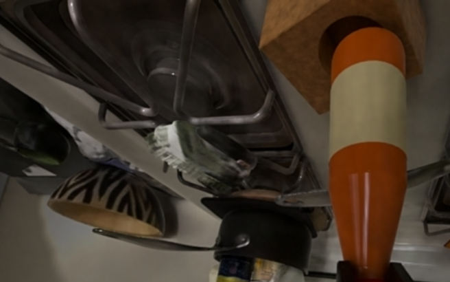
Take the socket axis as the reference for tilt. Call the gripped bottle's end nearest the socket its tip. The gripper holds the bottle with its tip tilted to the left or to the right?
The tip is tilted to the left.
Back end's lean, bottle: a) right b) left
a
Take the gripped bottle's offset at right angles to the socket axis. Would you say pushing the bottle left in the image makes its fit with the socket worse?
No
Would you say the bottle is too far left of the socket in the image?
No
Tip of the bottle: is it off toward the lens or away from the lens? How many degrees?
Toward the lens, 2°
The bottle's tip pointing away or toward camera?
toward
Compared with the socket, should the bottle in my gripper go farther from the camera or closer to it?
It should go farther from the camera.
